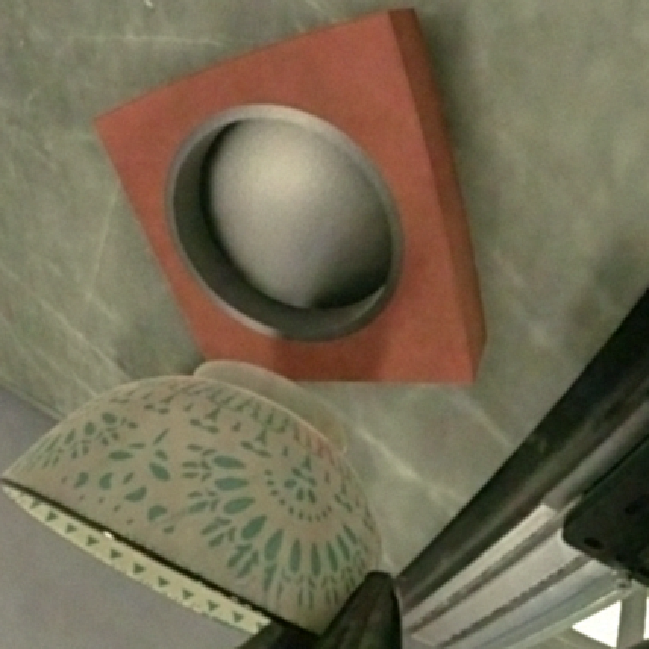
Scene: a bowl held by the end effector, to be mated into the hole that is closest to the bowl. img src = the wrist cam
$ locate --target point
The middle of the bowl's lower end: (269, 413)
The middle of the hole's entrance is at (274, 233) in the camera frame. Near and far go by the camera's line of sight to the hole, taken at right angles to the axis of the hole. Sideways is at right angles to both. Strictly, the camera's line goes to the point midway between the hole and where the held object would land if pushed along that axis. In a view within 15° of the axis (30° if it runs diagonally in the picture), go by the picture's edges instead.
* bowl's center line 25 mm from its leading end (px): (234, 480)
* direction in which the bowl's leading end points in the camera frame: [0.39, -0.82, 0.41]
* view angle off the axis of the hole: 38 degrees
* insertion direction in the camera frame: [0.40, -0.68, 0.61]
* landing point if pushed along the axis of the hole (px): (319, 339)
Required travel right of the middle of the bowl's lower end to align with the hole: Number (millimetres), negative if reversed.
-35.6
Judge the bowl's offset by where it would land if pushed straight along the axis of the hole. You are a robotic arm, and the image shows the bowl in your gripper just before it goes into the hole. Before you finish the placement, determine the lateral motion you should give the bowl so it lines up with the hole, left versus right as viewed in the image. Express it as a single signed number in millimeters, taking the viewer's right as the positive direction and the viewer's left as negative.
-35.6 mm
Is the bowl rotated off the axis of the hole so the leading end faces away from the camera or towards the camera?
towards
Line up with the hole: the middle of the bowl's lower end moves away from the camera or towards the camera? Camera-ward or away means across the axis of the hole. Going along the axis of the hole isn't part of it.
towards
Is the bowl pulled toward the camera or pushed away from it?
pushed
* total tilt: 14 degrees
